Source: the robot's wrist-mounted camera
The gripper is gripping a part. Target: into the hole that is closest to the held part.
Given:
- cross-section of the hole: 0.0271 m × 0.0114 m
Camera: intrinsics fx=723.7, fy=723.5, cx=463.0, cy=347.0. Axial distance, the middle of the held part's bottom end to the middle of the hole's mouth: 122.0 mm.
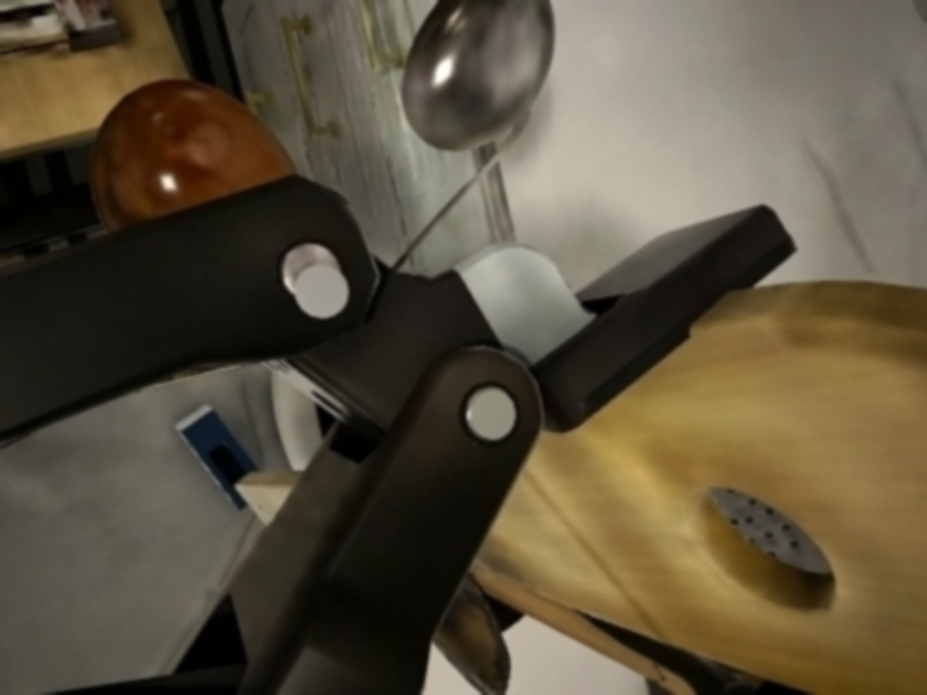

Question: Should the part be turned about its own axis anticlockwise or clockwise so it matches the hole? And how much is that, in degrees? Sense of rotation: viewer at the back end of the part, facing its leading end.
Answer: clockwise, 1°
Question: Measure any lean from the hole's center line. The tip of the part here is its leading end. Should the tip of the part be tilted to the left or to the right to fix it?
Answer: The tip should be tilted to the right.
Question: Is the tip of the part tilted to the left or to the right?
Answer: The tip is tilted to the left.
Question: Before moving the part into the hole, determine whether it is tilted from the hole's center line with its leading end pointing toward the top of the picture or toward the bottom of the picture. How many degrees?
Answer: down, 9°
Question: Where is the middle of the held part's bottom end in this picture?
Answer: (257, 500)
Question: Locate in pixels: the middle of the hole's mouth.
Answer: (229, 466)
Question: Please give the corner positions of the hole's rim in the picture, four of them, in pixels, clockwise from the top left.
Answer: (207, 453), (224, 441), (251, 478), (234, 490)
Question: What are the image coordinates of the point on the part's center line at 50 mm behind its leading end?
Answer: (291, 499)
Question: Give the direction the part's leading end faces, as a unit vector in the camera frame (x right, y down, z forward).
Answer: [-0.49, 0.18, 0.85]
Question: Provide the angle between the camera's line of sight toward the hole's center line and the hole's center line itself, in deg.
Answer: 11°
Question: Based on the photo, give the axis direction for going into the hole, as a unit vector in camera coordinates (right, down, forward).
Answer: [-0.44, 0.02, 0.90]
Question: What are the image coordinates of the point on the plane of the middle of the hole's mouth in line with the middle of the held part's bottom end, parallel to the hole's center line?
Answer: (219, 464)
